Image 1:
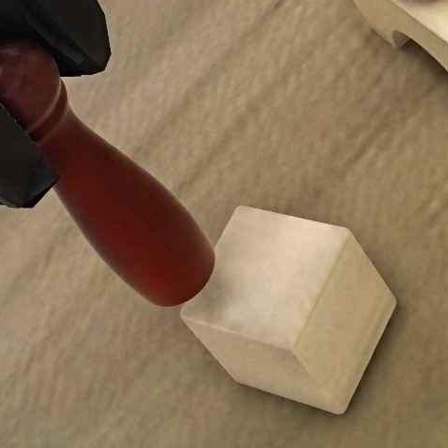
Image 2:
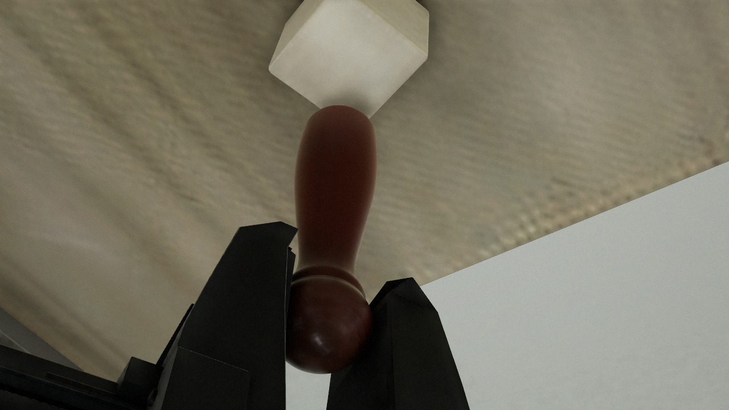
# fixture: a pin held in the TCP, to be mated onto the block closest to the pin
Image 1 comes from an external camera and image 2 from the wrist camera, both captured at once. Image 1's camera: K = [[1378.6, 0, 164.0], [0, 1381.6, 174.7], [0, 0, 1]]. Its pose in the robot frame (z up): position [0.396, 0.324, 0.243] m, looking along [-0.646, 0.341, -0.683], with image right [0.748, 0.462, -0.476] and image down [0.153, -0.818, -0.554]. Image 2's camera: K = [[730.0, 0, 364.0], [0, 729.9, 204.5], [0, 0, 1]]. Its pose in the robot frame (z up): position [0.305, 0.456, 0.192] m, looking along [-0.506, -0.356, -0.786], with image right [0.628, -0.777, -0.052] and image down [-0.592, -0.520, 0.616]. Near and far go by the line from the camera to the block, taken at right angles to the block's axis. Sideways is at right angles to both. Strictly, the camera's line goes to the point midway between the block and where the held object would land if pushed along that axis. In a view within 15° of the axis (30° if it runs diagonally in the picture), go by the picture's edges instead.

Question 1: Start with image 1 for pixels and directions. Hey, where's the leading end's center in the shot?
[177, 269]
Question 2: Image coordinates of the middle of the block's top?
[260, 271]
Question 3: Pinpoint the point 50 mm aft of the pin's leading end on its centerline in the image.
[49, 132]
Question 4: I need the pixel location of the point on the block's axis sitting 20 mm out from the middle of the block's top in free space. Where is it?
[217, 219]
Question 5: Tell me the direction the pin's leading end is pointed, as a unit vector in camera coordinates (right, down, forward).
[0.47, 0.54, 0.70]
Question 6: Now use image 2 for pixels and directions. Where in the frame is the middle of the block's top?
[346, 65]
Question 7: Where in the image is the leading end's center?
[339, 134]
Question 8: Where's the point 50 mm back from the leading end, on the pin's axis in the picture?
[326, 272]
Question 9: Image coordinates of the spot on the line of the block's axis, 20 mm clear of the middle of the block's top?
[340, 106]
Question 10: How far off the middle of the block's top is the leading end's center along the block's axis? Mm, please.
9.1 mm
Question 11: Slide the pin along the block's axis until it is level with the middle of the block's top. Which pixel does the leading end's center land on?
[342, 115]
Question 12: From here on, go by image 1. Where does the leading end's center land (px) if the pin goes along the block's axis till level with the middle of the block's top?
[198, 292]
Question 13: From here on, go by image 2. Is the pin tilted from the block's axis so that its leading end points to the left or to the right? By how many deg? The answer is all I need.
left, 1°
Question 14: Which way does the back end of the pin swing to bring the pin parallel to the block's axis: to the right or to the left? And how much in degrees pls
left, 1°
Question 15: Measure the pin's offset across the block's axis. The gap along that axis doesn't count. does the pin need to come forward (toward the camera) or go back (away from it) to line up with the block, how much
forward, 14.5 mm
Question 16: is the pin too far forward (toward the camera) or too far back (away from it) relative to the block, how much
too far back, 14.5 mm
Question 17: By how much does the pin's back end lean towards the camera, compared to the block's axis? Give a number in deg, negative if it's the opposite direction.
1
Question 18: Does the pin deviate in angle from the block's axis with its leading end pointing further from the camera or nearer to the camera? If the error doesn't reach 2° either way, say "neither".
neither
